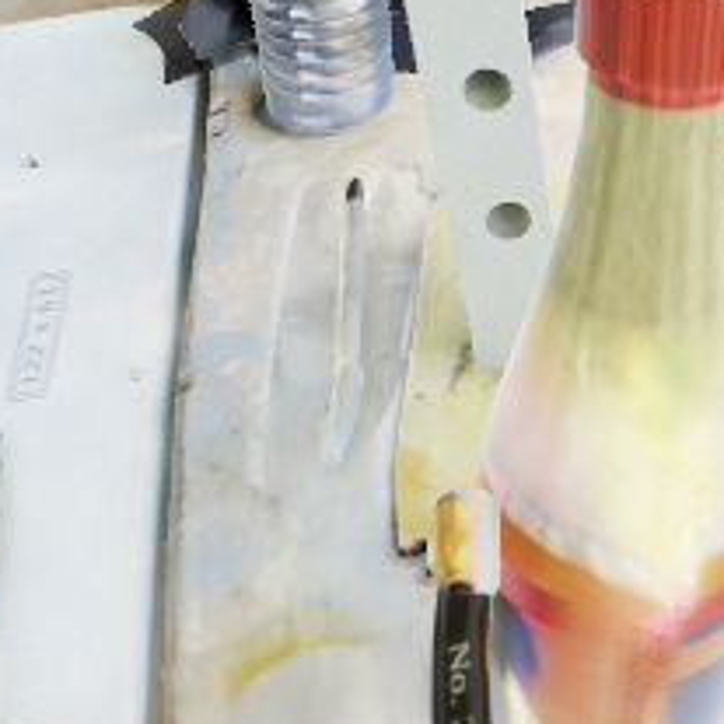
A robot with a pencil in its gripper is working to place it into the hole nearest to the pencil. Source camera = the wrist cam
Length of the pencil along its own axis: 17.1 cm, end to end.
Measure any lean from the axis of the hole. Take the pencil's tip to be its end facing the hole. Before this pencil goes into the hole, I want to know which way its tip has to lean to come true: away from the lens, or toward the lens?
Toward the lens

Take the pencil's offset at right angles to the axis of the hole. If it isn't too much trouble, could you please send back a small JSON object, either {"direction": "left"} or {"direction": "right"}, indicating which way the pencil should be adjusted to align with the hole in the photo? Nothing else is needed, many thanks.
{"direction": "right"}

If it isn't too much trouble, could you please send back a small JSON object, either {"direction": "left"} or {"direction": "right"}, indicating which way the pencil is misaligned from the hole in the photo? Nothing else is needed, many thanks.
{"direction": "left"}

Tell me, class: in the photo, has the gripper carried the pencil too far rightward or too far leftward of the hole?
It has carried it too far leftward.
